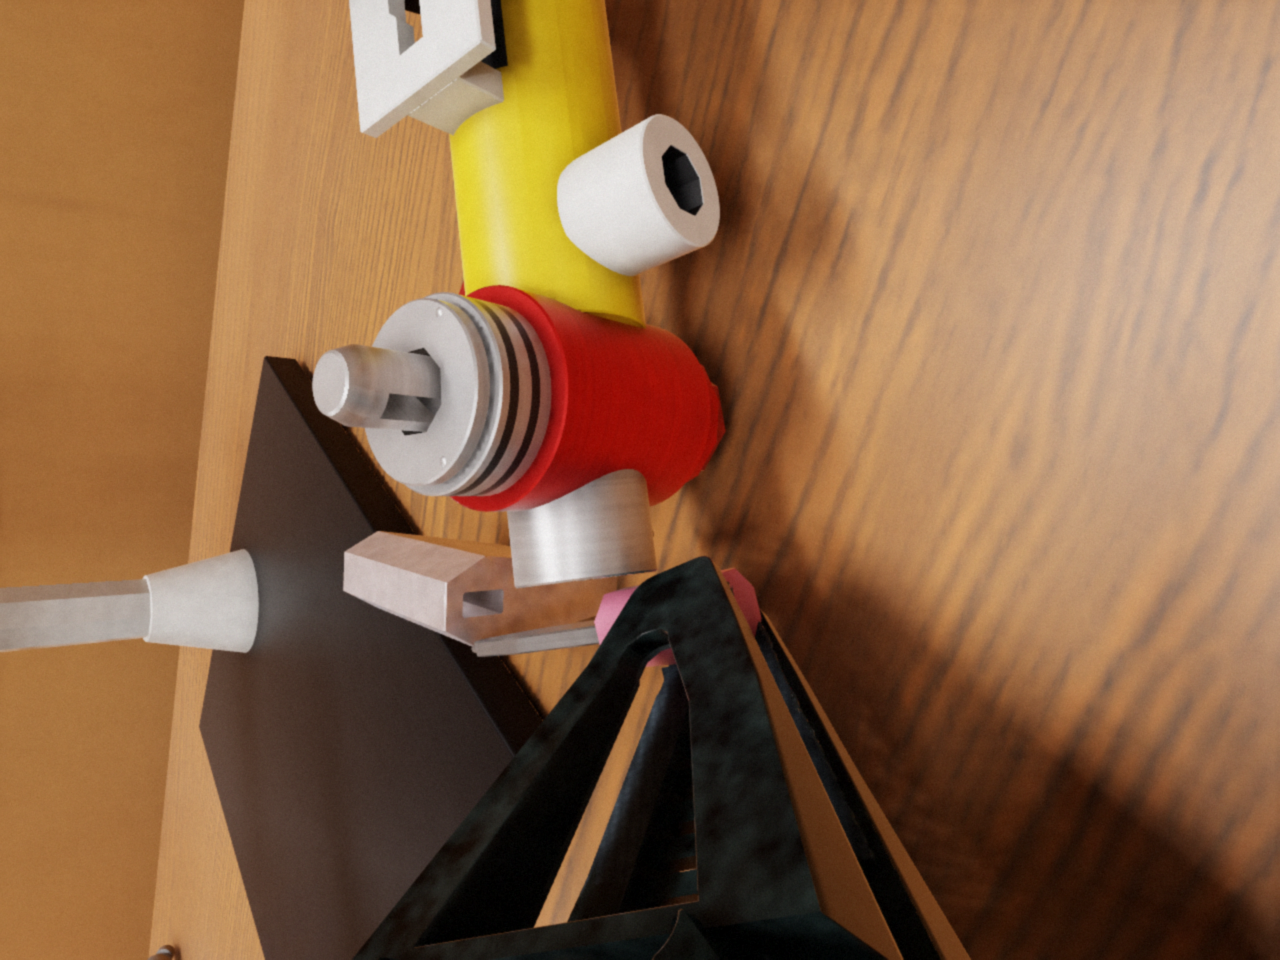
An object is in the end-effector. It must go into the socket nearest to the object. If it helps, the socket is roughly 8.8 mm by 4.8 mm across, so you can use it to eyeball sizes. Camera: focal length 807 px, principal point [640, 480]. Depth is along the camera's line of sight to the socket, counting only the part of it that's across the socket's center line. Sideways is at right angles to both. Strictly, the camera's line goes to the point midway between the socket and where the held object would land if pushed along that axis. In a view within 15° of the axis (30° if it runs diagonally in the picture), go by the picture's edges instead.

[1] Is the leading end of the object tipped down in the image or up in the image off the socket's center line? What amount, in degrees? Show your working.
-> Leading end at [473, 648]
30 mm back along its center line: [584, 633]
If it were straight, that would be at [565, 687]
The difference has a component of 56.9 px up in the image
At about 6.26 px/mm, that's 56.9 / 6.26 = 9.1 mm
Its back end leans asin(9.1 / 30) = 18° that way, so its leading end points down in the image
Answer: 18° down
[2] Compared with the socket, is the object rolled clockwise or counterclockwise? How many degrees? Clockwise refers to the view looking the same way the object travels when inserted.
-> 8° counterclockwise
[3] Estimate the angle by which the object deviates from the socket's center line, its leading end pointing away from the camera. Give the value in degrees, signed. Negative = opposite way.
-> -2
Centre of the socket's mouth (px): [483, 603]
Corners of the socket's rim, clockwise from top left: [463, 592], [503, 588], [503, 613], [462, 618]
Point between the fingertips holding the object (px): [695, 594]
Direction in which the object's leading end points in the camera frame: [-0.75, 0.22, 0.63]
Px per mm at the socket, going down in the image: 5.3
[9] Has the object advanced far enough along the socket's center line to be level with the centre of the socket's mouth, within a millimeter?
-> Yes
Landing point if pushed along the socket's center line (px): [472, 648]
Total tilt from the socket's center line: 18°
